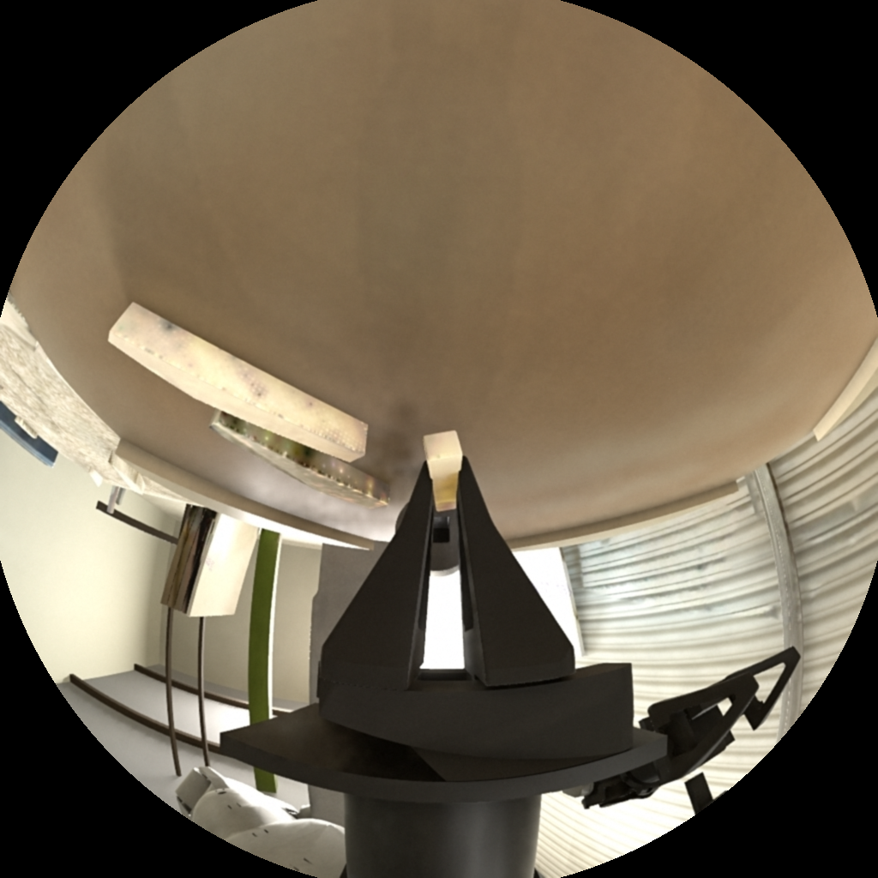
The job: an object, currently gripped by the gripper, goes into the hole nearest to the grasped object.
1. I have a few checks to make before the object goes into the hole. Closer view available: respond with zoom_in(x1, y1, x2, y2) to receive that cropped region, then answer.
zoom_in(390, 440, 520, 570)
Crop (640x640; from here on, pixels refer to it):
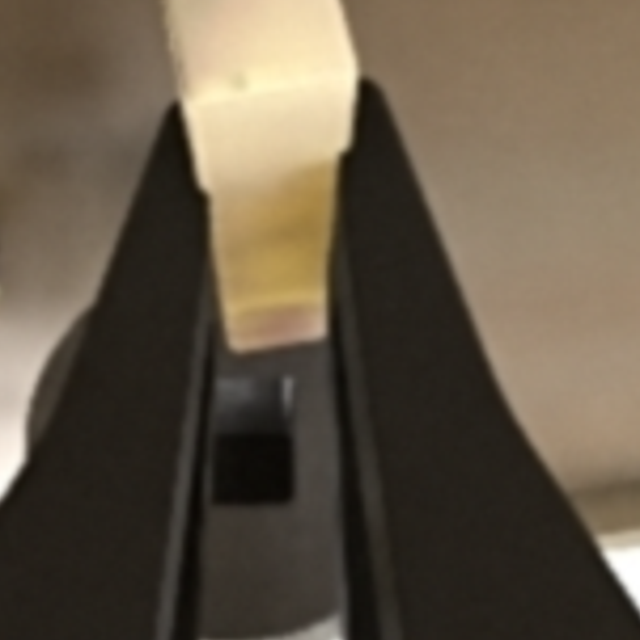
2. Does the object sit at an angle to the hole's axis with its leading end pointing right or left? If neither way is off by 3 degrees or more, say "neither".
neither
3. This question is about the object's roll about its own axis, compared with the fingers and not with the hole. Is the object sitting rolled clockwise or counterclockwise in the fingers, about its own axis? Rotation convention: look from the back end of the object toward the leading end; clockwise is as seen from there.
counterclockwise
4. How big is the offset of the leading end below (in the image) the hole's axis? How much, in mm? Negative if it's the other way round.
-8
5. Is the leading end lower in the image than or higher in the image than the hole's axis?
higher
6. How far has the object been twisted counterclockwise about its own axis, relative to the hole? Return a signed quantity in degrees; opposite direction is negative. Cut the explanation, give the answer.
+12
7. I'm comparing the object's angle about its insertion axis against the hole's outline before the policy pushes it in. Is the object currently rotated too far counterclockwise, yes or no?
Yes.
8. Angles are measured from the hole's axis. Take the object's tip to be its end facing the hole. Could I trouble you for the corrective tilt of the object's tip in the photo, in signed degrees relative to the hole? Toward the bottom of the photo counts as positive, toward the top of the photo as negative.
-3°
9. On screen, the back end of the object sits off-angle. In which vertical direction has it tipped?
Up
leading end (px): (270, 300)
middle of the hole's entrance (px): (228, 441)
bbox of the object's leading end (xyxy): [213, 242, 330, 359]
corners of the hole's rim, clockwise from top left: (162, 377), (295, 377), (296, 506), (159, 506)
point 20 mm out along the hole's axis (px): (223, 389)
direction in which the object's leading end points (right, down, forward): [0.03, 0.55, 0.84]
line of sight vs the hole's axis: 13 degrees
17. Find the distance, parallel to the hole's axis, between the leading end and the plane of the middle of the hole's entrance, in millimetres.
Hard to tell from nearly end-on: roughly 16 to 33 mm. A look from the side would settle it.
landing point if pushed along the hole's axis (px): (270, 365)
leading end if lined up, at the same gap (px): (222, 386)
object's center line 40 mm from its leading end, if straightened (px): (270, 106)
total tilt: 3 degrees
